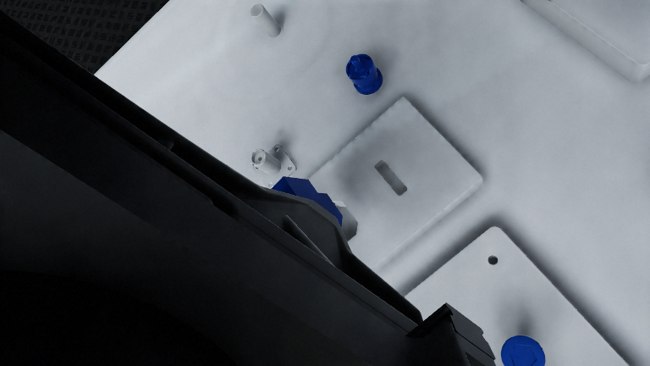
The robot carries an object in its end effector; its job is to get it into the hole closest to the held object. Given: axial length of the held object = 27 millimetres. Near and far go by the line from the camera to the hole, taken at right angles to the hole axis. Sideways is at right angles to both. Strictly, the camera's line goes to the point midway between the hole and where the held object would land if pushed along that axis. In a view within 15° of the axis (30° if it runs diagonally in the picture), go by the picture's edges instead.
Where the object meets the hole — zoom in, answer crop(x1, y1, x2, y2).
crop(300, 180, 400, 280)
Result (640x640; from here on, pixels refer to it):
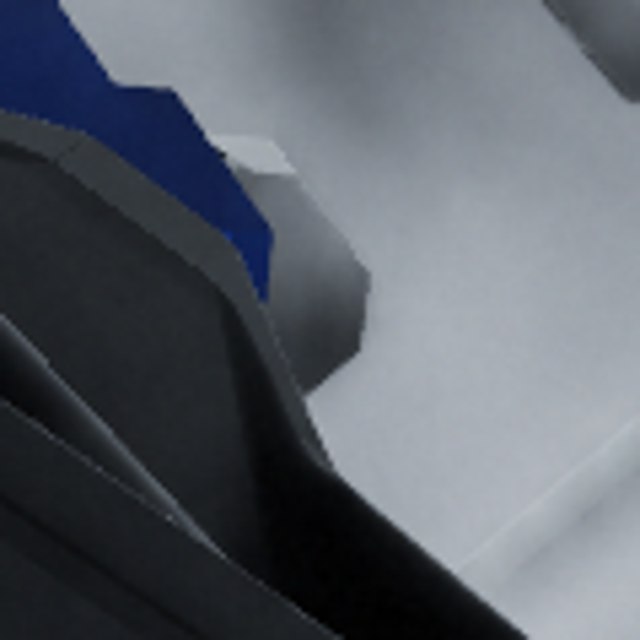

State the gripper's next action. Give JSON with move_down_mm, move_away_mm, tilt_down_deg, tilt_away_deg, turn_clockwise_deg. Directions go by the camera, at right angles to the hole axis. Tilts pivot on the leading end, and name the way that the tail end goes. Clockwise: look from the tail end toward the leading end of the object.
{"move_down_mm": 0.2, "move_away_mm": -0.2, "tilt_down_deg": -14, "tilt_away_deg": -2, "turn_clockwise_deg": 0}
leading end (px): x=176, y=203
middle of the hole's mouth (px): x=260, y=255
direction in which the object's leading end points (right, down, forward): [0.51, 0.06, 0.86]
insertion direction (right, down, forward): [0.38, 0.27, 0.89]
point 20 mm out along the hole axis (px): x=143, y=187

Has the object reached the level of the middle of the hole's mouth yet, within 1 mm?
no
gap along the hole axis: 14.6 mm
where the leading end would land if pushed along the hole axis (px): x=259, y=252
